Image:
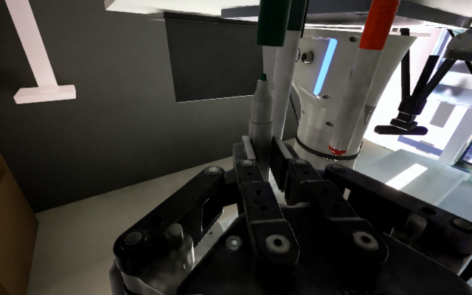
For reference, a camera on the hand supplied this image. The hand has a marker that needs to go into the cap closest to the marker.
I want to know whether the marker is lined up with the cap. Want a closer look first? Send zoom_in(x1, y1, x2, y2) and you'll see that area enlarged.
zoom_in(210, 10, 310, 110)
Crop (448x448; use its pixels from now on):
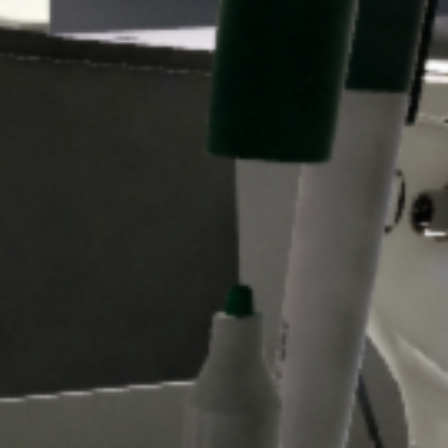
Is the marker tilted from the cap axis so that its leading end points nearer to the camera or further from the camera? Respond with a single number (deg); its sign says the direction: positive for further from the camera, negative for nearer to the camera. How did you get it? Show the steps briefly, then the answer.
Leading end at (240, 284)
20 mm back along its center line: (233, 427)
If it were straight, that would be at (225, 426)
The difference has a component of 0.5 px nearer to the camera
At about 2.06 px/mm, that's 0.5 / 2.06 = 0.2 mm
Its rear end leans asin(0.2 / 20) = 1° that way, so its leading end points further from the camera
Answer: 1
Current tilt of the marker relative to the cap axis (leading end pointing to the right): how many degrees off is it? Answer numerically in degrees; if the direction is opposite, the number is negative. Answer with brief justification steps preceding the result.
Leading end at (240, 284)
20 mm back along its center line: (233, 427)
If it were straight, that would be at (225, 426)
The difference has a component of 8.4 px to the right
At about 6.87 px/mm, that's 8.4 / 6.87 = 1.2 mm
Its rear end leans asin(1.2 / 20) = 3° that way, so its leading end points to the left
Answer: -3
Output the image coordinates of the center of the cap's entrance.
(267, 157)
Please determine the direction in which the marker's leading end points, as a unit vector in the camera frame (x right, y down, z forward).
[-0.01, -0.89, -0.46]
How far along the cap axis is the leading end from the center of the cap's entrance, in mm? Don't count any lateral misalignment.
16.0 mm
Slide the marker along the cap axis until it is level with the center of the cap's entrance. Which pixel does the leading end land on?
(254, 155)
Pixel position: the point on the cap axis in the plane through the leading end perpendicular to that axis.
(252, 289)
